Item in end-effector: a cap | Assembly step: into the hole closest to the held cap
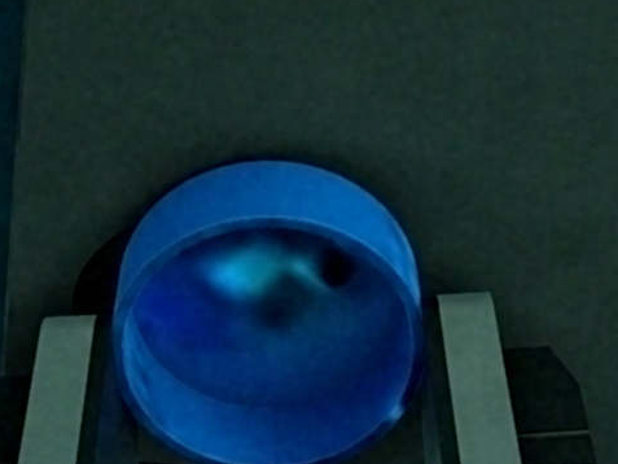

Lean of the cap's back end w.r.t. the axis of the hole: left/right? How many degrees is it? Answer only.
right, 1°
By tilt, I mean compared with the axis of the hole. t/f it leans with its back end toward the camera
true
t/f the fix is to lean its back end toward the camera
false
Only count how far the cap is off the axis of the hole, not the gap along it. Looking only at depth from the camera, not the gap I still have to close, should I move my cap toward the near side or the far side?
Toward the far side.
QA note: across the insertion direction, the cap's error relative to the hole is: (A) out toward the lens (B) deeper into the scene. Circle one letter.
A
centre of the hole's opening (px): (224, 320)
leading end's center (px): (268, 289)
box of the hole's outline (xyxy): [71, 207, 376, 421]
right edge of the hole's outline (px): (377, 326)
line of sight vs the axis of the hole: 46°
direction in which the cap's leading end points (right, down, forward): [-0.01, -0.44, 0.90]
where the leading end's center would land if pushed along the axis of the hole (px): (269, 253)
